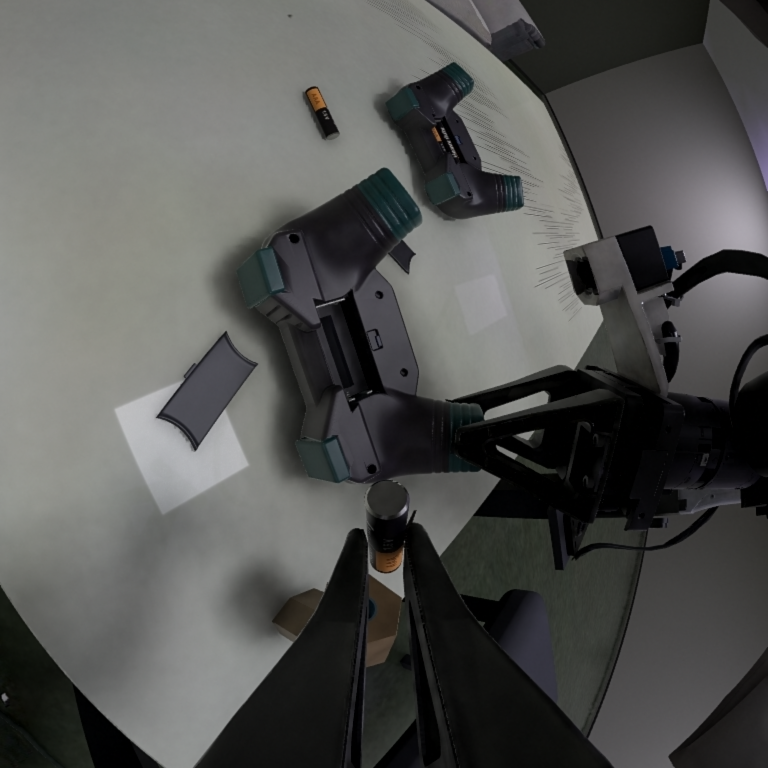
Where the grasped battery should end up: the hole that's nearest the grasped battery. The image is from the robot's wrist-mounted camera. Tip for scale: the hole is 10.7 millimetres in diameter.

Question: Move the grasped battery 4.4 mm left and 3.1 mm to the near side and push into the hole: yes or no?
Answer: No. Swing the grasped battery's back end 5° right and 18° to the far side, pivoting on its leading end. Then make that move, and guide it straight in.
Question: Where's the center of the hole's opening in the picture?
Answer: (360, 608)
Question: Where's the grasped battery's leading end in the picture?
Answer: (385, 560)
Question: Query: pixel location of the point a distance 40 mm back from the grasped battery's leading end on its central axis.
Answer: (386, 506)
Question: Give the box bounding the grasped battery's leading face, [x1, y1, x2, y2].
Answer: [370, 546, 401, 574]
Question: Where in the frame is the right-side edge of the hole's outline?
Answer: (374, 611)
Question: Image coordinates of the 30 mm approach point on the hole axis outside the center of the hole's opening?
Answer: (369, 566)
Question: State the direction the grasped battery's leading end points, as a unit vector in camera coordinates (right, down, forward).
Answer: [0.00, 0.69, 0.72]
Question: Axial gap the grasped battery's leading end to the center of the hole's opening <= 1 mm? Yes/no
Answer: No
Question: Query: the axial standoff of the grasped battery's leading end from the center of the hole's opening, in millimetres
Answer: 31.0 mm
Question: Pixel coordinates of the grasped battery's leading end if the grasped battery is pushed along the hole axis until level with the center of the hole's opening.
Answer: (373, 604)
